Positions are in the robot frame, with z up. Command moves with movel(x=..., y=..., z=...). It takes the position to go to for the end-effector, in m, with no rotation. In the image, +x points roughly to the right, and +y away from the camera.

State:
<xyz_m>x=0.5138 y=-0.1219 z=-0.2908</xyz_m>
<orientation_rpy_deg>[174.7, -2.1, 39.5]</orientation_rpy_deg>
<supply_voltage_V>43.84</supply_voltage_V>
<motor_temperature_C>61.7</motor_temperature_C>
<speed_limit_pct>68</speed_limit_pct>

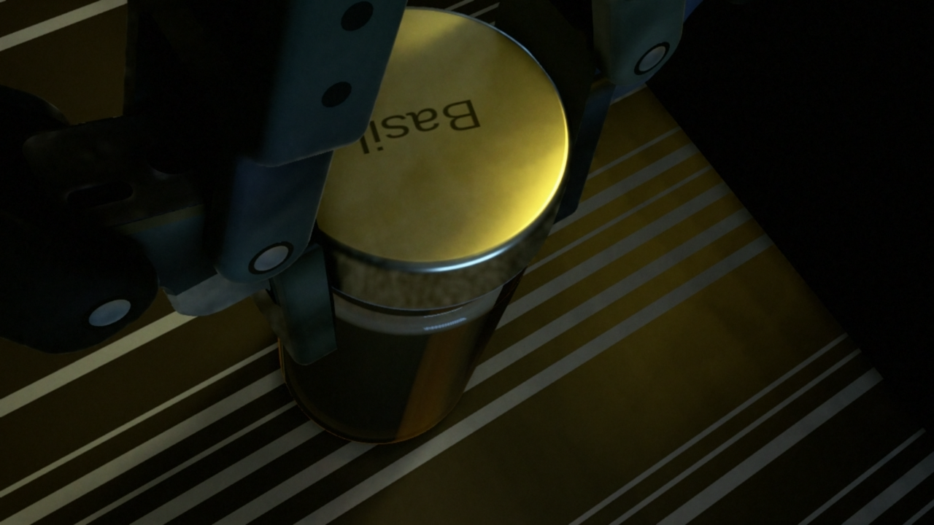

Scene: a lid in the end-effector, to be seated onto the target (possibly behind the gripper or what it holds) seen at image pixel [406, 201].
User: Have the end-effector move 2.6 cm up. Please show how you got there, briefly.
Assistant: Now at x=0.5138 y=-0.1219 z=-0.2908
Move by x=0.0000 y=0.0000 z=0.0260
x: 0.5138 + 0.0000 = 0.5138
y: -0.1219 + 0.0000 = -0.1219
z: -0.2908 + 0.0260 = -0.2648
Answer: movel(x=0.5138, y=-0.1219, z=-0.2648)
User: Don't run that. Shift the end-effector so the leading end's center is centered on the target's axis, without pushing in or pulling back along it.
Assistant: movel(x=0.5133, y=-0.1214, z=-0.2908)
